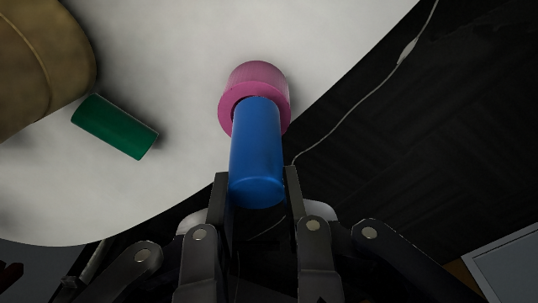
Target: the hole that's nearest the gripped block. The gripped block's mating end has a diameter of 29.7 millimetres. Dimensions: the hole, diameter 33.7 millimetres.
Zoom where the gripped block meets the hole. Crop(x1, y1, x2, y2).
crop(140, 0, 350, 210)
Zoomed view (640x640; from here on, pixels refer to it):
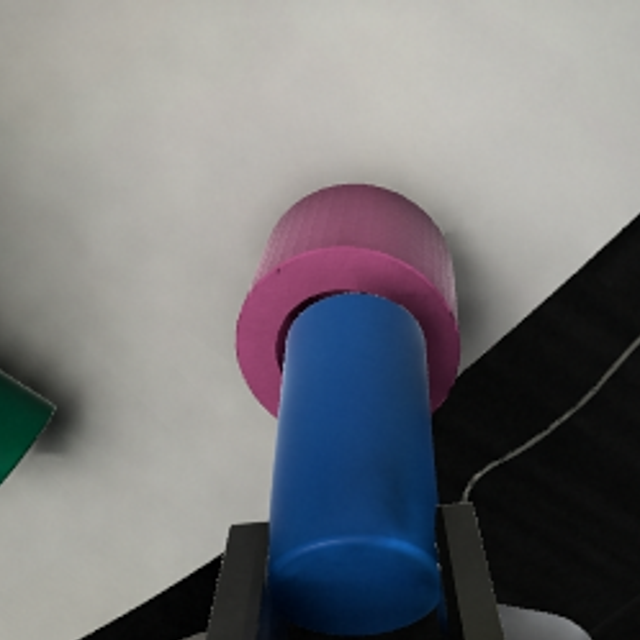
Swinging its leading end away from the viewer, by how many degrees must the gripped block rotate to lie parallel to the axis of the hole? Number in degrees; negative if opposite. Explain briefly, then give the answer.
If it were straight, the gripped block would be seen about 29° from end-on
It's seen about 40° from end-on
Its back end leans 40 - 29 = 11° away from the viewer, so its leading end points toward the viewer
So: 11
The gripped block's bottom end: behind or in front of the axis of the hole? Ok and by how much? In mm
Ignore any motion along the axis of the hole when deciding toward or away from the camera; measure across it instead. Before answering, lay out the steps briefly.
Leading end at (356, 346), hole at (347, 355)
Gap along the axis ≈ 13.7 mm
Pushed straight in, it lands at (359, 317)
Its miss has a component of 39.2 px toward the viewer
Scale that way ≈ 3.84 px/mm
Offset = 39.2 / 3.84 = 10.2 mm
So: 10.2 mm in front
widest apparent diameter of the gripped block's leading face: 139 px
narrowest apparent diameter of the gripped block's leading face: 106 px
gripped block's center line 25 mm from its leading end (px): (356, 431)
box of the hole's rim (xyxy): [275, 289, 419, 413]
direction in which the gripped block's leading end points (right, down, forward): [-0.04, -0.75, 0.66]
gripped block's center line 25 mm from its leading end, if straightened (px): (348, 412)
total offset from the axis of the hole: 10.3 mm
